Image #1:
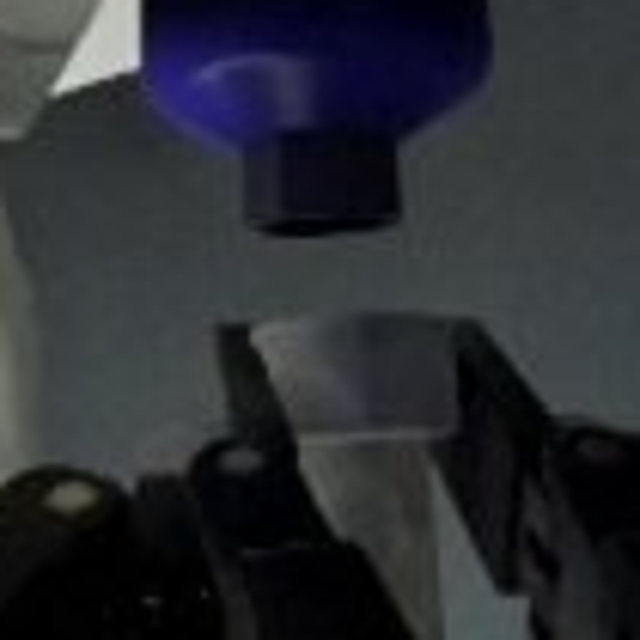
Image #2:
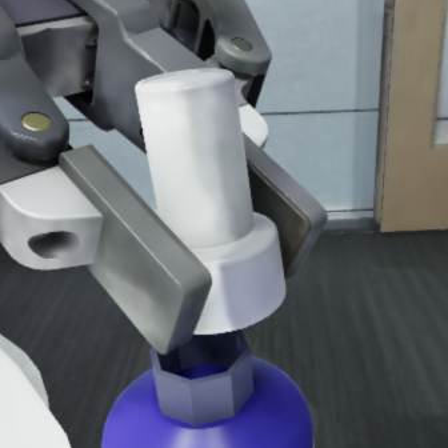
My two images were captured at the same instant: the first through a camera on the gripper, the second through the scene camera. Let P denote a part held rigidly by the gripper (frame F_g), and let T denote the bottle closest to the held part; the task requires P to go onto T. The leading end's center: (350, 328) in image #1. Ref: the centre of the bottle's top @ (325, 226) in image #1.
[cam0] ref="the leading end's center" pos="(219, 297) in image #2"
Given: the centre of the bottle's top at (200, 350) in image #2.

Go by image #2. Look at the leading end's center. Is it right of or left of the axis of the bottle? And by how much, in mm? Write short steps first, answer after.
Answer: Leading end at (219, 297), bottle at (200, 350)
Gap along the axis ≈ 14.1 mm
Pushed straight on, it lands at (224, 350)
Its miss has a component of 24.1 px right
Scale that way ≈ 4.47 px/mm
Offset = 24.1 / 4.47 = 5.4 mm
Answer: 5.4 mm right

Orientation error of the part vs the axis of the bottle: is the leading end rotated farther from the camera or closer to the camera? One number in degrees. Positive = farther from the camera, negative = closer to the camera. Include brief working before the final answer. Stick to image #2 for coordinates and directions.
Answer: Leading end at (219, 297)
30 mm back along its center line: (198, 163)
If it were straight, that would be at (208, 165)
The difference has a component of 3.5 px farther from the camera
At about 1.84 px/mm, that's 3.5 / 1.84 = 1.9 mm
Its back end leans asin(1.9 / 30) = 4° that way, so its leading end points closer to the camera
Answer: -4
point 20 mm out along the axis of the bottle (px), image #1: (334, 370)
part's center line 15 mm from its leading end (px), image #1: (359, 436)
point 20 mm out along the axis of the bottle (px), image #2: (191, 274)
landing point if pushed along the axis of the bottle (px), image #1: (344, 230)
